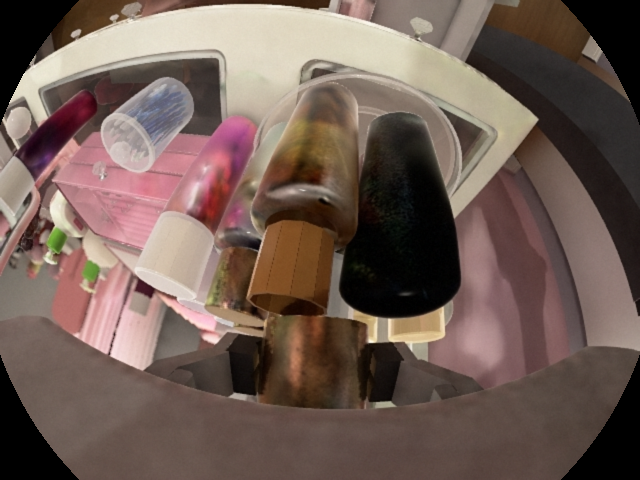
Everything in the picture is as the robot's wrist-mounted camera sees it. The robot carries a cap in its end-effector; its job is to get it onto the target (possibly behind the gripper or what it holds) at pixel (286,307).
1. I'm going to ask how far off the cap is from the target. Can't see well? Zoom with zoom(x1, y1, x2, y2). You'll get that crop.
zoom(190, 180, 460, 450)
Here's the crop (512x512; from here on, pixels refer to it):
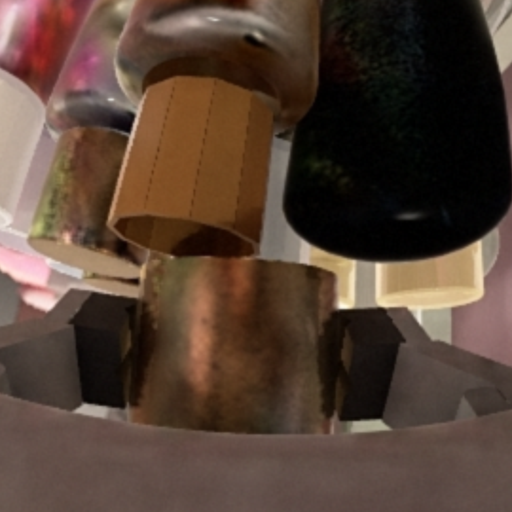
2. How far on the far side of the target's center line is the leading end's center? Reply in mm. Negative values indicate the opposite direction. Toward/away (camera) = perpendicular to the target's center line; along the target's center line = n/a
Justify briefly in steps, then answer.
Leading end at [240, 277], target at [183, 242]
Gap along the axis ≈ 6.9 mm
Pushed straight on, it lands at [243, 245]
Its miss has a component of 5.3 px closer to the camera
Scale that way ≈ 1.25 px/mm
Offset = 5.3 / 1.25 = 4.2 mm
Answer: -4.2
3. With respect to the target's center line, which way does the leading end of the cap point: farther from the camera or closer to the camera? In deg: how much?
2 deg closer
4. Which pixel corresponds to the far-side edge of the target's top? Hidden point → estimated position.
[185, 260]
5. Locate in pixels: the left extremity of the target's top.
[107, 228]
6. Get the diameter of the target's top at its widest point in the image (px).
156
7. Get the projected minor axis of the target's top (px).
42
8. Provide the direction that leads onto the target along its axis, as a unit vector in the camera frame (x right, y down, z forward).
[0.11, -0.83, 0.54]
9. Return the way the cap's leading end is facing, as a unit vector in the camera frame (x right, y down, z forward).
[0.05, -0.86, 0.52]
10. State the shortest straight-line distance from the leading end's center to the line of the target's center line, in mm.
13.5
